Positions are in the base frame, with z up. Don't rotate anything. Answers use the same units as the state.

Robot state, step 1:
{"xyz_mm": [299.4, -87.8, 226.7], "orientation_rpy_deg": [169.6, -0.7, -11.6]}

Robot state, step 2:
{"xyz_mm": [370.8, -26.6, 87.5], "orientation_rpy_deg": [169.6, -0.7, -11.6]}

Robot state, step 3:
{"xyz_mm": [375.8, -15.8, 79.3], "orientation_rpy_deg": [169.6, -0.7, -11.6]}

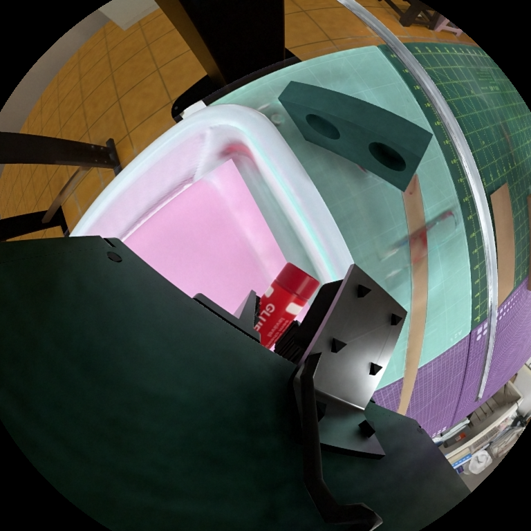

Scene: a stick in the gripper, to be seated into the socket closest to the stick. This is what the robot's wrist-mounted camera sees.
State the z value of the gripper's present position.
79.3
